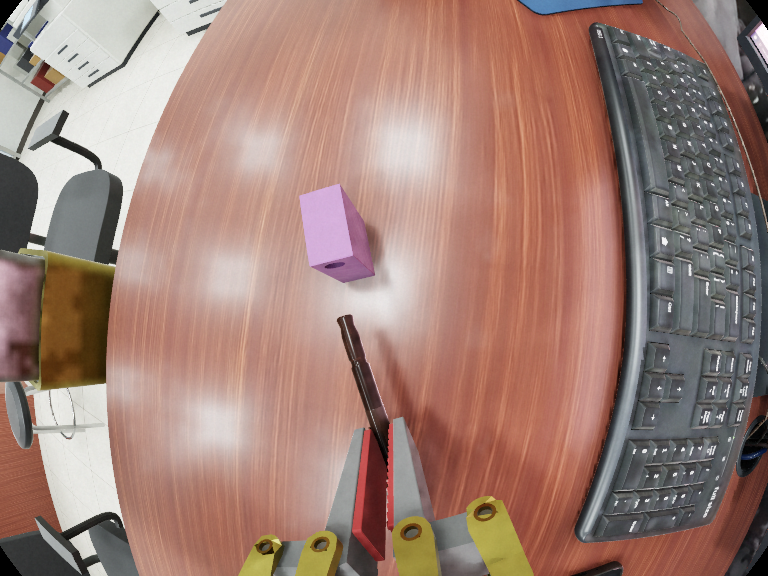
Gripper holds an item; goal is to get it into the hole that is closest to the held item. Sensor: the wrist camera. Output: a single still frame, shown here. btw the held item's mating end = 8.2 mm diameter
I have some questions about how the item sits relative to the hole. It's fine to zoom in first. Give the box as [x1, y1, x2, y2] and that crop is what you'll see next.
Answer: [280, 240, 430, 390]
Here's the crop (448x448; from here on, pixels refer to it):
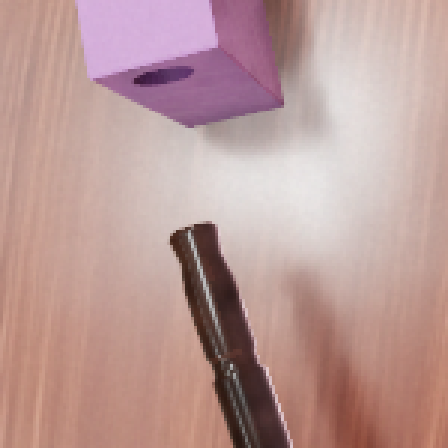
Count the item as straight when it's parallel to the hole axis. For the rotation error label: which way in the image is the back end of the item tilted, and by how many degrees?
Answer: Right, 6.1°
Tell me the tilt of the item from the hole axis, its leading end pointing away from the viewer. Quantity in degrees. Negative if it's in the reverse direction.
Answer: 3.7
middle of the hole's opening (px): (164,76)
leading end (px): (192,228)
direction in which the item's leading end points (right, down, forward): [-0.31, -0.93, 0.19]
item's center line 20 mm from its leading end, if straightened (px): (217,355)
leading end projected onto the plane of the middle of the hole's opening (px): (163,76)
